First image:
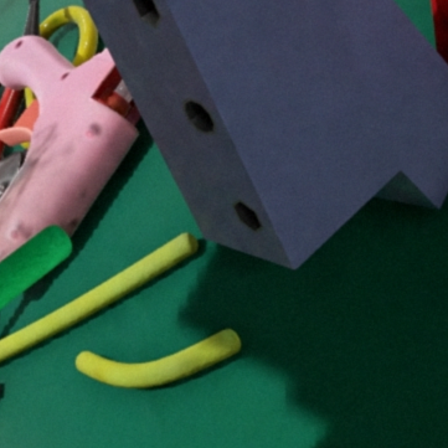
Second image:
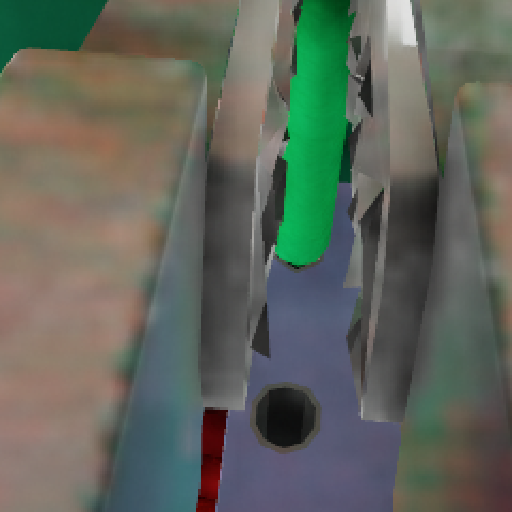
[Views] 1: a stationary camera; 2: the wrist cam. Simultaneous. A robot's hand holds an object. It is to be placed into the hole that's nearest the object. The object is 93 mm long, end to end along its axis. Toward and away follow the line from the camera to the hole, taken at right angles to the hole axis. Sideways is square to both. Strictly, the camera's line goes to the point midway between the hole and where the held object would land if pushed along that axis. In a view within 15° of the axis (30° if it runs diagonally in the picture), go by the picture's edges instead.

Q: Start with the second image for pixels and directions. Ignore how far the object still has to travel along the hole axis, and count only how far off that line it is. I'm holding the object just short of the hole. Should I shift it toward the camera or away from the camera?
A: I should shift it toward the camera.

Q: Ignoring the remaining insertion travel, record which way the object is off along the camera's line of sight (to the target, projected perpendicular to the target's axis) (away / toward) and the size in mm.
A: Away, 2 mm

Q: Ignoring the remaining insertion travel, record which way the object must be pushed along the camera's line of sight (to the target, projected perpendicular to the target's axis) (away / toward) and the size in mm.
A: Toward, 2 mm
